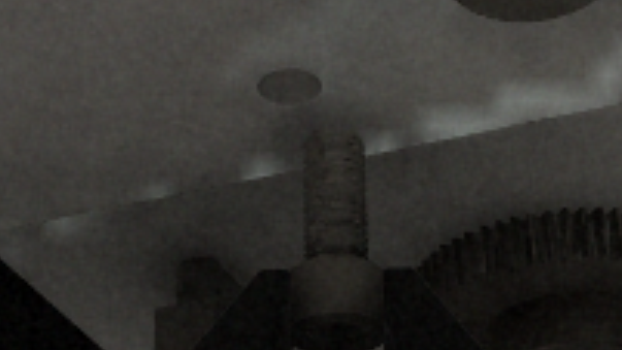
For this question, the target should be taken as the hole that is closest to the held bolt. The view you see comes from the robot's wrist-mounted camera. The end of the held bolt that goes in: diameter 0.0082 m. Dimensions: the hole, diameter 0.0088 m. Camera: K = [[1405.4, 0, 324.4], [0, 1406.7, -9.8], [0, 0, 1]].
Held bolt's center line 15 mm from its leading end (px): x=336, y=241
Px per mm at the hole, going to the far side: 3.9
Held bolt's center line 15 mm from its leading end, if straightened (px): x=338, y=242
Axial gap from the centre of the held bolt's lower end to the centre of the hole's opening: 11.4 mm
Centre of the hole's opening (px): x=289, y=88
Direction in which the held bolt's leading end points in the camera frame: [-0.01, -0.77, 0.63]
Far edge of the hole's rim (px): x=290, y=105
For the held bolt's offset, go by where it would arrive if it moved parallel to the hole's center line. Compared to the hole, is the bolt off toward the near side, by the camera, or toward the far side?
Toward the near side, 2.9 mm.
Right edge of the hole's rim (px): x=321, y=87
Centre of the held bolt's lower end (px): x=334, y=144
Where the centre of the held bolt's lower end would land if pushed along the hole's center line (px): x=331, y=75
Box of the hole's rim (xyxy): [258, 70, 321, 105]
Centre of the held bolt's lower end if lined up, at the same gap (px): x=291, y=156
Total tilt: 1.6 degrees
